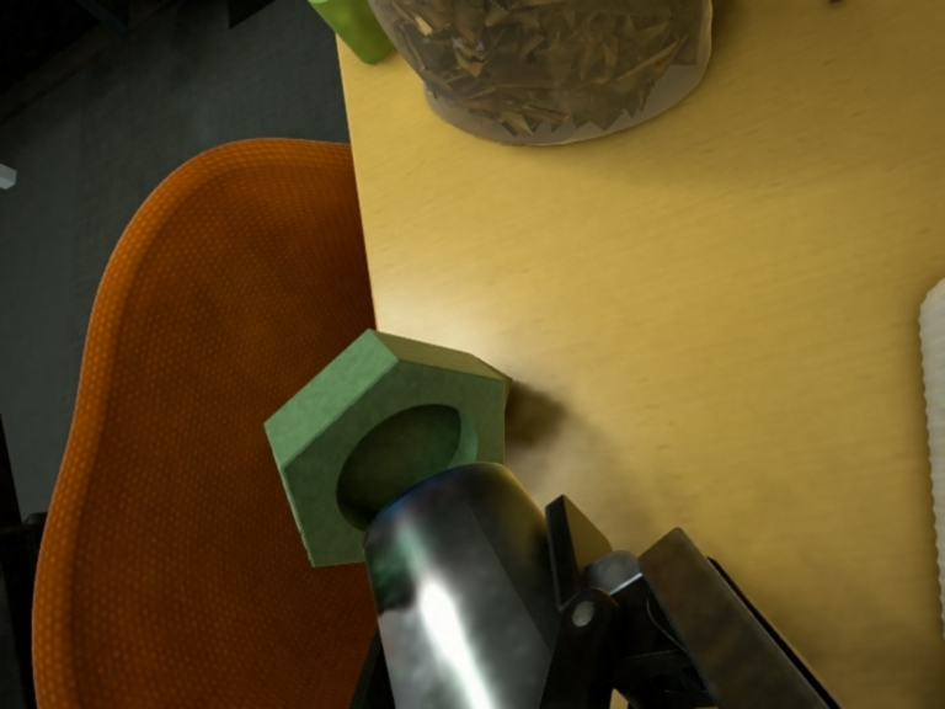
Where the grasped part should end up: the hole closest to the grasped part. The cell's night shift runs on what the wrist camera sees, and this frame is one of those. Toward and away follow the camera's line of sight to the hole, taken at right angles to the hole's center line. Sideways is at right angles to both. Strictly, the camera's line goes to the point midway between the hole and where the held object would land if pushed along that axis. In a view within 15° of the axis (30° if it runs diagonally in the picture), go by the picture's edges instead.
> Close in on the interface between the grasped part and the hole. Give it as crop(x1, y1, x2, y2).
crop(210, 279, 640, 709)
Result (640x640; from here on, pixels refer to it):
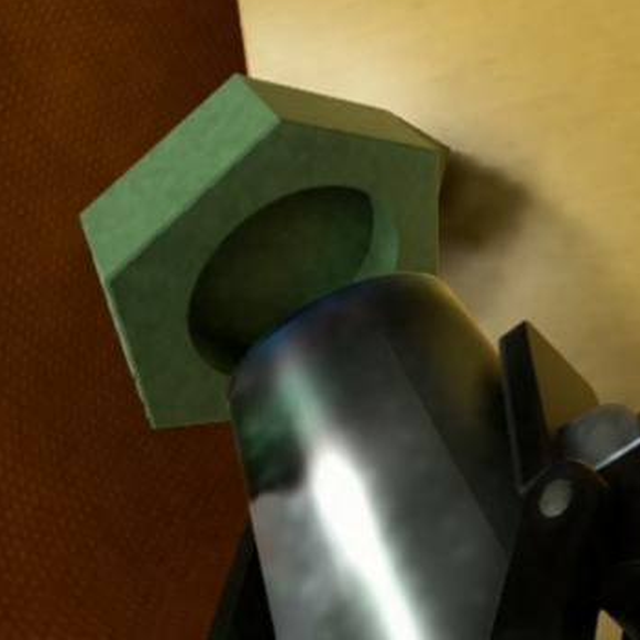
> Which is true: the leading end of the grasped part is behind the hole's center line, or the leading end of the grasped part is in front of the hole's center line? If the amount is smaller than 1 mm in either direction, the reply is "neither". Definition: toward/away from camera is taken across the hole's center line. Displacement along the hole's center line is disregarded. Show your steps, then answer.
Leading end at [342, 344], hole at [301, 285]
Gap along the axis ≈ 21.3 mm
Pushed straight in, it lands at [300, 286]
Its miss has a component of 0.2 px away from the viewer
Scale that way ≈ 2.79 px/mm
Offset = 0.2 / 2.79 = 0.1 mm
Answer: neither
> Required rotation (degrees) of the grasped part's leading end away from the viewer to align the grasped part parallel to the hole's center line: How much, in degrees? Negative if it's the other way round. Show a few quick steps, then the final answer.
If it were straight, the grasped part would be seen about 53° from end-on
It's seen about 66° from end-on
Its back end leans 66 - 53 = 13° away from the viewer, so its leading end points toward the viewer
Answer: 13
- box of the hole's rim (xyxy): [188, 185, 398, 378]
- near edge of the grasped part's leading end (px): [303, 300]
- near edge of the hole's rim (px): [250, 214]
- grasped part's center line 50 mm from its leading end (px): [454, 587]
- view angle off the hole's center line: 47°
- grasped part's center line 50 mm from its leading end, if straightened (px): [484, 541]
